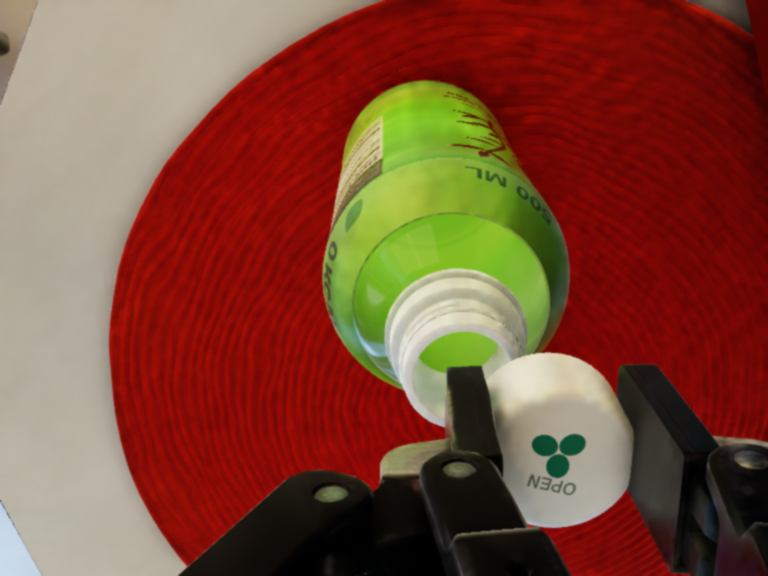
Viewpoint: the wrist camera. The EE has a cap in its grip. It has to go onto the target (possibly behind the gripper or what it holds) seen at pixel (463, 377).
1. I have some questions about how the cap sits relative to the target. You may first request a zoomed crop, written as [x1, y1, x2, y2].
[310, 186, 700, 576]
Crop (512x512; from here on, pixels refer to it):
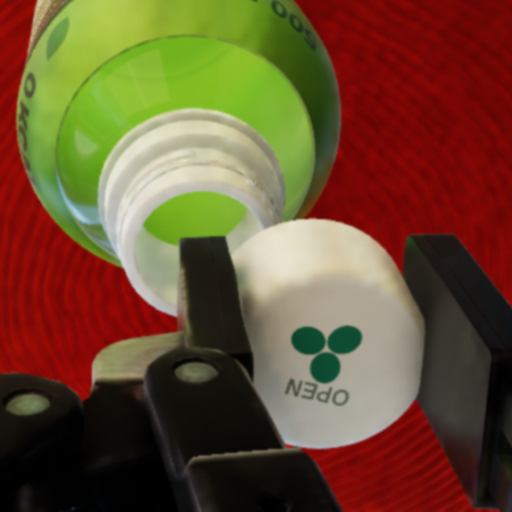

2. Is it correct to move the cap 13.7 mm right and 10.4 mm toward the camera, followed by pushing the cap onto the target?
Not yet. That move goes the wrong way. Swing the cap's rear end 2° away from the camera, pivoting on its leading end. Move the cap 13.7 mm left and 10.4 mm toward the camera. Then guide it straight on.

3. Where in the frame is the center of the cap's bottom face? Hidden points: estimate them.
(305, 304)

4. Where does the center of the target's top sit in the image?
(201, 251)

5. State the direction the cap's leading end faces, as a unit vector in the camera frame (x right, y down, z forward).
[0.01, -0.33, 0.95]

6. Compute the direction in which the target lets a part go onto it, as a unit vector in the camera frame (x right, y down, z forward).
[0.00, -0.36, 0.93]

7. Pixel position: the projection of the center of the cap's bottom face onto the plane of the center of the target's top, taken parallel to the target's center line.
(299, 287)

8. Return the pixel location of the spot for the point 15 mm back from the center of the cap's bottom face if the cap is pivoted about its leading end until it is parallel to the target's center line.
(323, 357)
